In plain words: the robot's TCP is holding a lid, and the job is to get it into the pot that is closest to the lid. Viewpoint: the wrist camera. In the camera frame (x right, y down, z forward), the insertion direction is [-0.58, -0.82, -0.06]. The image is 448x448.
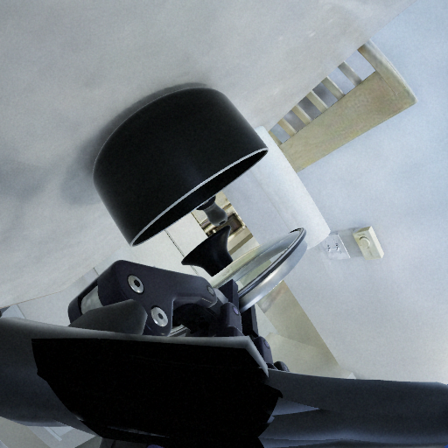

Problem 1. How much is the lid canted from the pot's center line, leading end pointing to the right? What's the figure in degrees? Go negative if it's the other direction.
-1
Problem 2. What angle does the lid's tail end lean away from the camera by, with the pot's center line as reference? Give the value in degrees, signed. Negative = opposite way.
-10
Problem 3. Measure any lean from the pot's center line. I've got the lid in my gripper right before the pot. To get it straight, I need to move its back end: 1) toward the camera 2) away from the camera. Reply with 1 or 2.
2
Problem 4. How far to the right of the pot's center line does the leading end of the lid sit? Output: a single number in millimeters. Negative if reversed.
-23.0
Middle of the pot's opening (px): (200, 199)
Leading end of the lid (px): (202, 242)
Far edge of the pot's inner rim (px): (201, 205)
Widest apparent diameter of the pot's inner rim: 165 px
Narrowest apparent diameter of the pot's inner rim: 16 px
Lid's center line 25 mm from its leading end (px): (217, 262)
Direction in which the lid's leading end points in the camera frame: [-0.60, -0.79, 0.12]
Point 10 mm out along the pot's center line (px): (206, 207)
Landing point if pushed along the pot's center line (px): (181, 212)
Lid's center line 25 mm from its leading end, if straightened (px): (217, 262)
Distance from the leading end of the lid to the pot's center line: 23.0 mm
